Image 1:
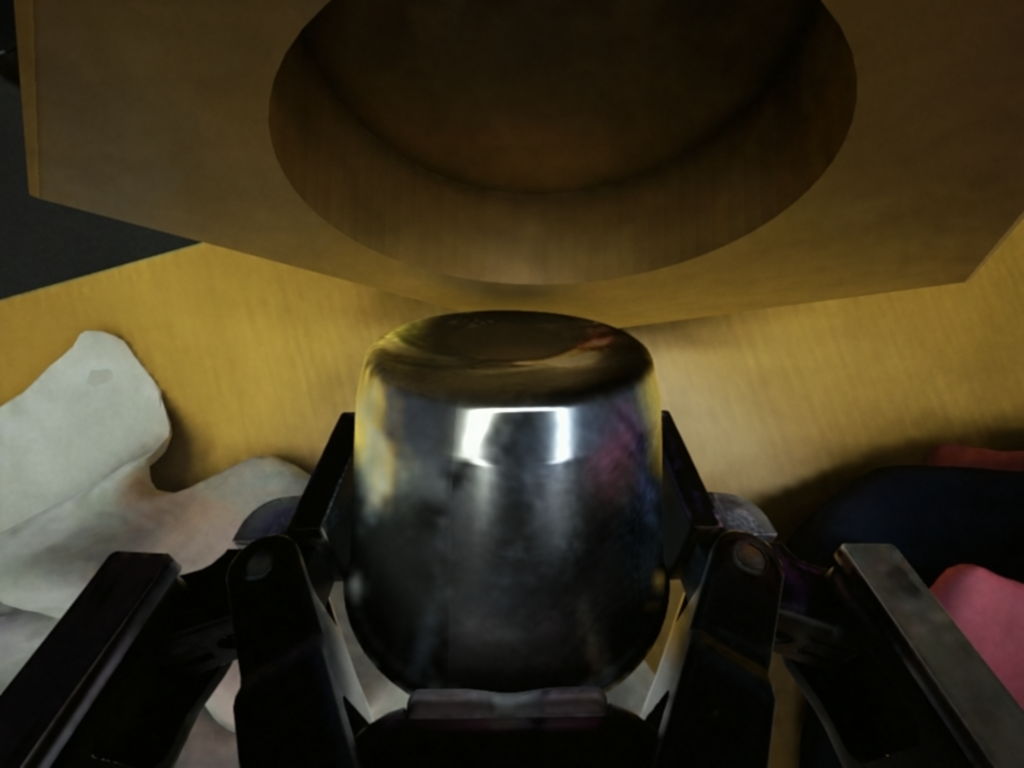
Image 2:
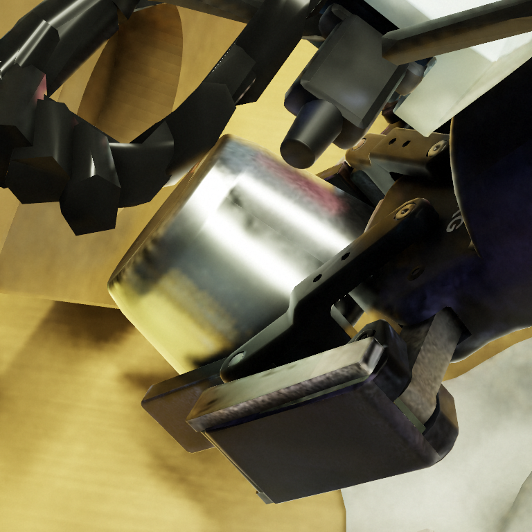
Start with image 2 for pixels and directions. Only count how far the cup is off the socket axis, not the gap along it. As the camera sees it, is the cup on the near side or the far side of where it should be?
the far side
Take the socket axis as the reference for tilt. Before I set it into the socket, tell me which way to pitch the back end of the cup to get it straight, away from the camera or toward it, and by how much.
Toward the camera by 21°
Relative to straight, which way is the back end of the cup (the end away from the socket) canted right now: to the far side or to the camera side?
Far side
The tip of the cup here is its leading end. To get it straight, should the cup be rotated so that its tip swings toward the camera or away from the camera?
Away from the camera
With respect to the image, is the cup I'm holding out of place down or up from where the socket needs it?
down
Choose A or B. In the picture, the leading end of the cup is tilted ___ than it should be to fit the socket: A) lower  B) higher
B
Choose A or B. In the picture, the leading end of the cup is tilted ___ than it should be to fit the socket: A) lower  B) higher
B
